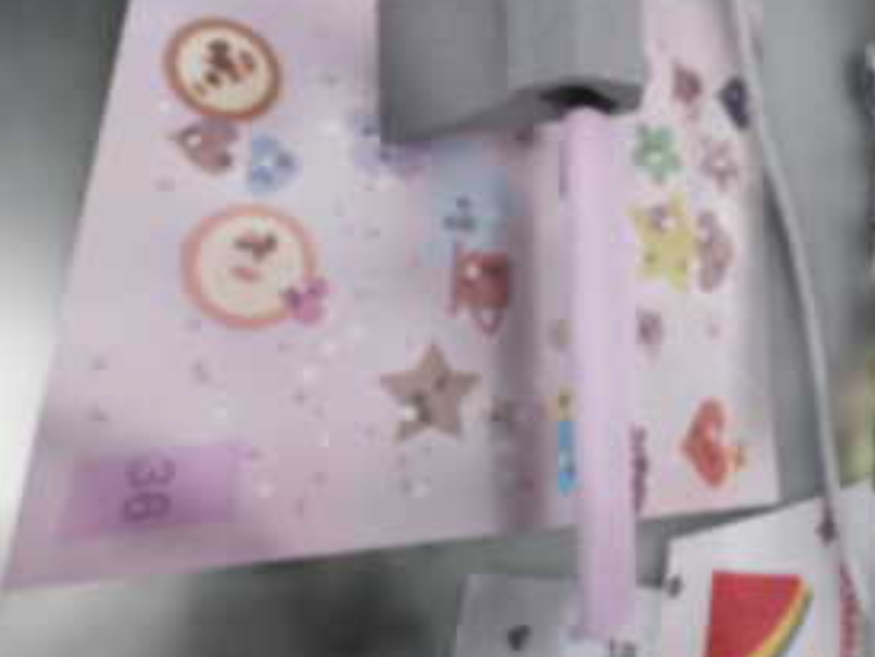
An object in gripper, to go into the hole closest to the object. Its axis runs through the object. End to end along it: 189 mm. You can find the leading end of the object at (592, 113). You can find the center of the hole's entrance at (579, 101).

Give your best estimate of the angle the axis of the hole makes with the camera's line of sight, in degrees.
71

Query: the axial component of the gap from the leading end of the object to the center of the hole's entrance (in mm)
1.7

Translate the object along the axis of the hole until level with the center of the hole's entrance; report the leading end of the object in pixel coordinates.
(591, 105)

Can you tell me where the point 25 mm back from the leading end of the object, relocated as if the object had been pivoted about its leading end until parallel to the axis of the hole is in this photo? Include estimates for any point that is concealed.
(596, 229)

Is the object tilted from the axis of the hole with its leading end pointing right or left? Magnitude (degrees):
1 deg right

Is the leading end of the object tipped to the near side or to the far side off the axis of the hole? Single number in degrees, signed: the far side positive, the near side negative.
0

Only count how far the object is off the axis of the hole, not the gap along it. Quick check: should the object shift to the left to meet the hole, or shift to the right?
It should shift to the left.
